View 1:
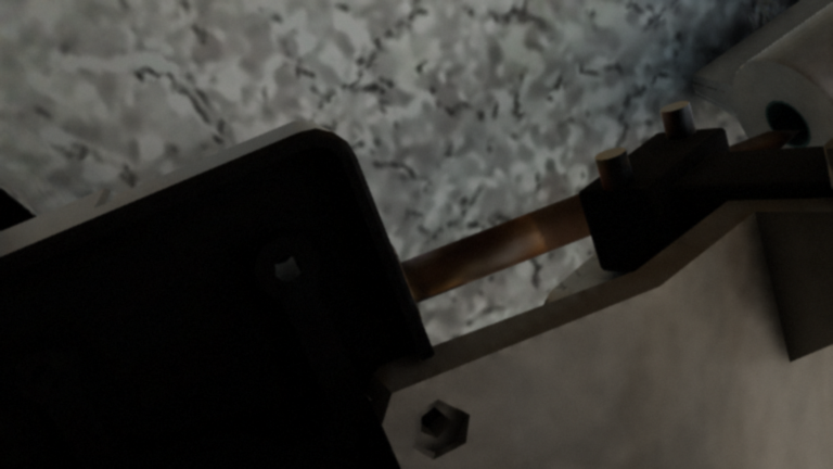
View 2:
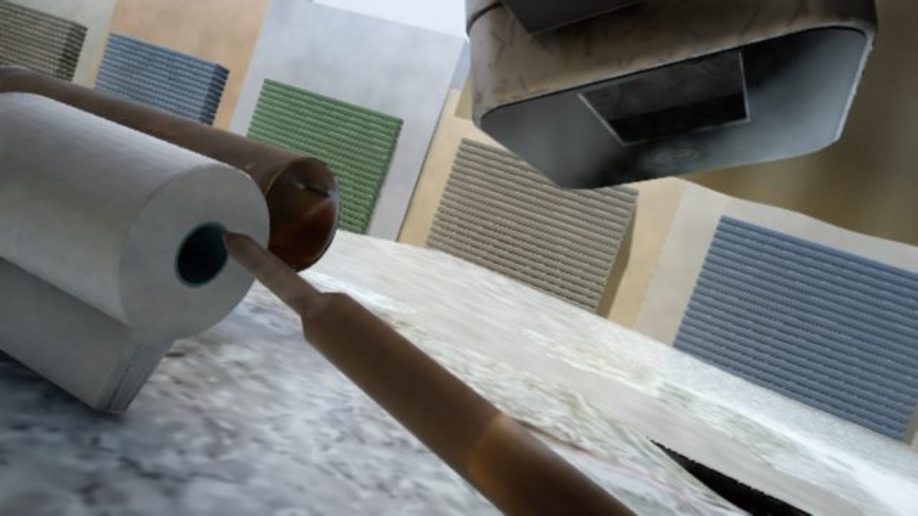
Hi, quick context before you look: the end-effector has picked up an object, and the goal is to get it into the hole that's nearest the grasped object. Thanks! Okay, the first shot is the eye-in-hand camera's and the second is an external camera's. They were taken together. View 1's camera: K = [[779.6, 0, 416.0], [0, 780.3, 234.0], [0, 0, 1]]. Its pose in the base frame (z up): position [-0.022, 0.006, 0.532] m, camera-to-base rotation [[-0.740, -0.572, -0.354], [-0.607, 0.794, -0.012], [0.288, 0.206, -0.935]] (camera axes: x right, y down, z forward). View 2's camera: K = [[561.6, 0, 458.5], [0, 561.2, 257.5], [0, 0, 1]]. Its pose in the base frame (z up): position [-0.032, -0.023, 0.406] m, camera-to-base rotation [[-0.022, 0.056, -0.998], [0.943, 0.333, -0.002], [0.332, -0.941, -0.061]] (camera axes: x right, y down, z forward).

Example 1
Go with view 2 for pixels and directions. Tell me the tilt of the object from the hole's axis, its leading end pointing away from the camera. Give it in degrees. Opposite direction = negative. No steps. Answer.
9
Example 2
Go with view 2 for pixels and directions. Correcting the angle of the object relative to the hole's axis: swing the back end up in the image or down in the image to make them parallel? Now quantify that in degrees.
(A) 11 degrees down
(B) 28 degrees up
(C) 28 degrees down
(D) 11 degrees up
D
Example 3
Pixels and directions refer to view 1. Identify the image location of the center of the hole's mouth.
(787, 124)
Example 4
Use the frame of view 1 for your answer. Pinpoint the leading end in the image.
(801, 130)
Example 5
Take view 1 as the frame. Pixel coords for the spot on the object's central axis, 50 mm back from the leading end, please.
(593, 211)
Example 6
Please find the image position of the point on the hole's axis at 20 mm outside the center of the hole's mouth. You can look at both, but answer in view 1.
(720, 172)
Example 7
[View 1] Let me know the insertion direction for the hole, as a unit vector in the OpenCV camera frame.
[0.82, -0.56, 0.13]
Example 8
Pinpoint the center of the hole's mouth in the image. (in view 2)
(204, 254)
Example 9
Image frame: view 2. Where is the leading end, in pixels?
(219, 229)
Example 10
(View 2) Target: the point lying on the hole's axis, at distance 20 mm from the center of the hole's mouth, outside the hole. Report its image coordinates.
(289, 293)
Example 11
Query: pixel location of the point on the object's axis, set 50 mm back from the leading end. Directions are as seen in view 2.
(410, 385)
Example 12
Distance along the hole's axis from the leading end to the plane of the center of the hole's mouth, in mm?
1.3 mm
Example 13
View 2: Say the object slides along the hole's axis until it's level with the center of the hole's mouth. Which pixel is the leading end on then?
(214, 227)
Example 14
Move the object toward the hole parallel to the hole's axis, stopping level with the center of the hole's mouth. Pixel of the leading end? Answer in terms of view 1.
(805, 127)
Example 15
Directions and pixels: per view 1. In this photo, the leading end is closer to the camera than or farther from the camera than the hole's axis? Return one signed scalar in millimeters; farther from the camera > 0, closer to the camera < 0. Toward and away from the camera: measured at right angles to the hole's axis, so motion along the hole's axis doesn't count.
-4.6
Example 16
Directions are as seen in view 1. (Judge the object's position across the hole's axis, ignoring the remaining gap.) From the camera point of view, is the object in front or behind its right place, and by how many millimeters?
In front, 4.6 mm
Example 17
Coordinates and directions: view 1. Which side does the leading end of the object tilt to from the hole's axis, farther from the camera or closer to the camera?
Closer
